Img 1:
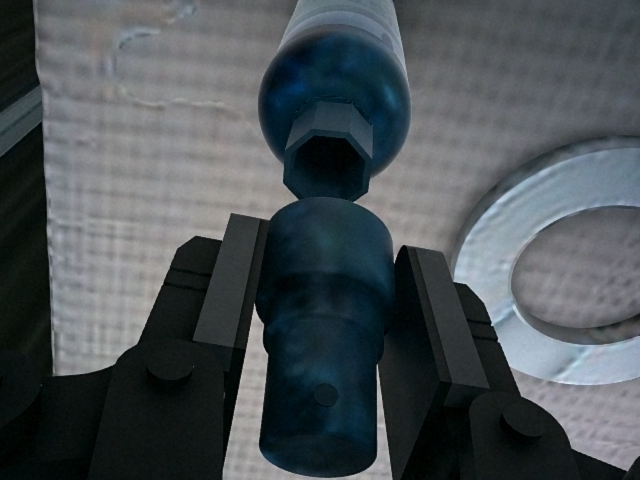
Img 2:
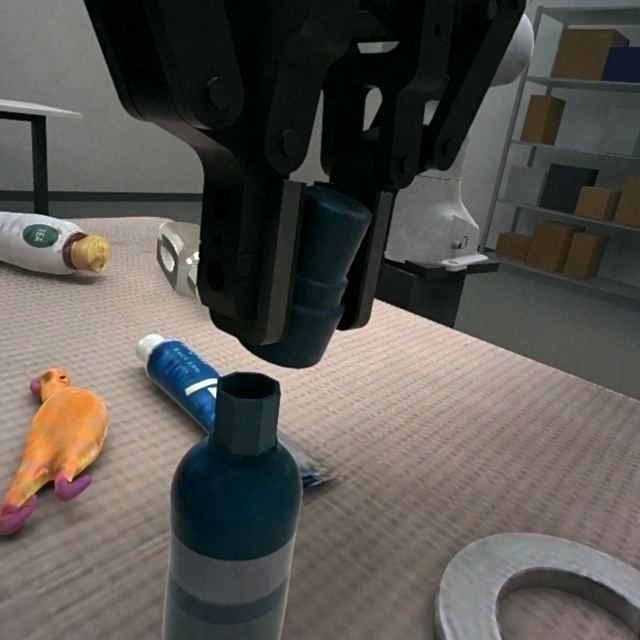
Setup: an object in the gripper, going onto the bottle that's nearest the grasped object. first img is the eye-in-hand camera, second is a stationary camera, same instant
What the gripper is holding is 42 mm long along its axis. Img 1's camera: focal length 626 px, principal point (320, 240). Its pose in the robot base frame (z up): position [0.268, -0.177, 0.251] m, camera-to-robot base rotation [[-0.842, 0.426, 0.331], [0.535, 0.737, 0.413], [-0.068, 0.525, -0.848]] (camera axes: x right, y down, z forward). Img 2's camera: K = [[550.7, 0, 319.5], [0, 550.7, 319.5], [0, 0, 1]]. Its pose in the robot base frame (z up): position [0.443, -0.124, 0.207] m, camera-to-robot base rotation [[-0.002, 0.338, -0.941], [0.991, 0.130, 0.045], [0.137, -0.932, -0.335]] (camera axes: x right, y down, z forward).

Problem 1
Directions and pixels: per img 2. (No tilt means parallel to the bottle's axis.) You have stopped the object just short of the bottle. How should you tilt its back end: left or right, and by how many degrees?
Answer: Left, 12.1°
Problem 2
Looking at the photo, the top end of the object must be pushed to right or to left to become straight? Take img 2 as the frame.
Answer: left
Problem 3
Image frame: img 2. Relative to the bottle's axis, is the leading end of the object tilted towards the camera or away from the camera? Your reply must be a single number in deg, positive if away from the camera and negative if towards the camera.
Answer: 9.2
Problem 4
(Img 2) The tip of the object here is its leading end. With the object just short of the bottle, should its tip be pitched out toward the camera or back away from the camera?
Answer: Out toward the camera
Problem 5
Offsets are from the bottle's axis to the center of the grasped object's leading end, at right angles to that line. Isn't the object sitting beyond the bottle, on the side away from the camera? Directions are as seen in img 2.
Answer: No
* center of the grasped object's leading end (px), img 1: (328, 241)
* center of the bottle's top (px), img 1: (326, 172)
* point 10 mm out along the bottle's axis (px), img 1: (323, 195)
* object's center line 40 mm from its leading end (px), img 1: (311, 442)
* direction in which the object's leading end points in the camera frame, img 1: [0.07, -0.73, 0.68]
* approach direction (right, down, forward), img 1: [0.07, -0.53, 0.85]
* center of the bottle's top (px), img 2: (249, 385)
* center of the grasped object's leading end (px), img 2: (278, 342)
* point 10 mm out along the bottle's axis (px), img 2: (252, 353)
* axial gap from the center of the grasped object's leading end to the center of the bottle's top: 0.0152 m
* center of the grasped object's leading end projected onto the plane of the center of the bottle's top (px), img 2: (272, 393)
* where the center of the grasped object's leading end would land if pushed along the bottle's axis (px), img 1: (332, 203)
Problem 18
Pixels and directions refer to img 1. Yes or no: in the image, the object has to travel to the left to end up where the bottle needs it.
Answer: Yes
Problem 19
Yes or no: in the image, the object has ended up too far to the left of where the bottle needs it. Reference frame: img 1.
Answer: No
